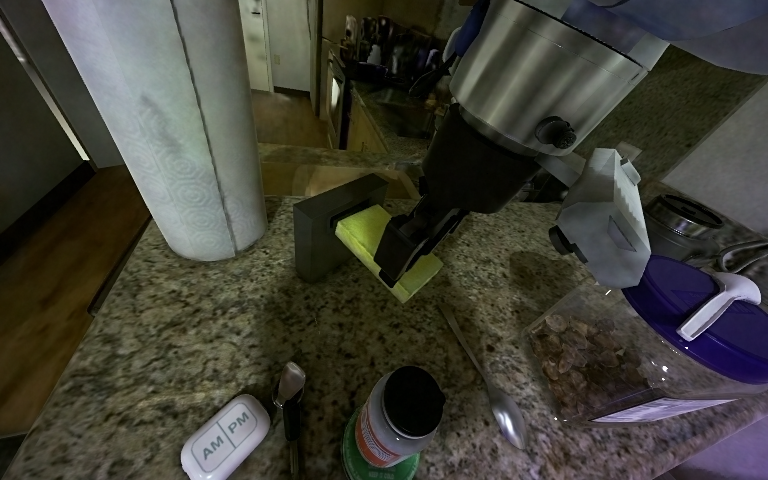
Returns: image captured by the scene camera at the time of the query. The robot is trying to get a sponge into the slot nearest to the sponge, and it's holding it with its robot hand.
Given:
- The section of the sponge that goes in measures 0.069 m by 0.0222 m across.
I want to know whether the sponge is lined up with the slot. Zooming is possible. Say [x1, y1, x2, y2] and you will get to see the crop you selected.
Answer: [260, 150, 460, 350]
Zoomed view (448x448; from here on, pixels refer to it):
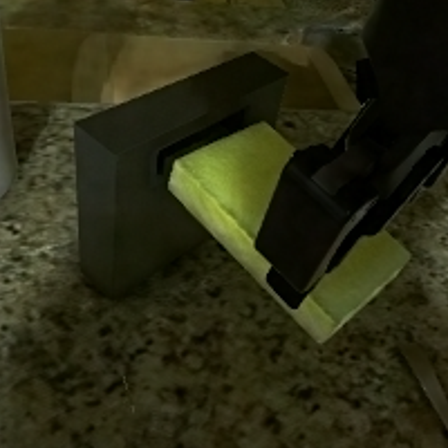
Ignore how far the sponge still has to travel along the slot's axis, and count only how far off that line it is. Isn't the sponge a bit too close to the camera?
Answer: Yes
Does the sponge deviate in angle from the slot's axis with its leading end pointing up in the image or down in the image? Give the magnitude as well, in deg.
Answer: Up, 8 degrees
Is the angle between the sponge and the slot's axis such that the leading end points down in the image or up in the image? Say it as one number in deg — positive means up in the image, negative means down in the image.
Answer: 8
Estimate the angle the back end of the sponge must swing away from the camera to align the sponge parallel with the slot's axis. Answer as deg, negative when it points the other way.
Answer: -4
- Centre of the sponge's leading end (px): [216, 151]
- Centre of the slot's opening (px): [202, 144]
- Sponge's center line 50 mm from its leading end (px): [278, 211]
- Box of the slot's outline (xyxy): [155, 107, 245, 184]
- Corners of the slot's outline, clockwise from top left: [158, 151], [245, 107], [239, 138], [155, 184]
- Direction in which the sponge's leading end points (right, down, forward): [-0.69, -0.66, 0.29]
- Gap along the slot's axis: 14.9 mm
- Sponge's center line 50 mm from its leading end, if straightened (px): [285, 200]
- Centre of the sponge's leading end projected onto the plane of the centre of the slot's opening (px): [197, 137]
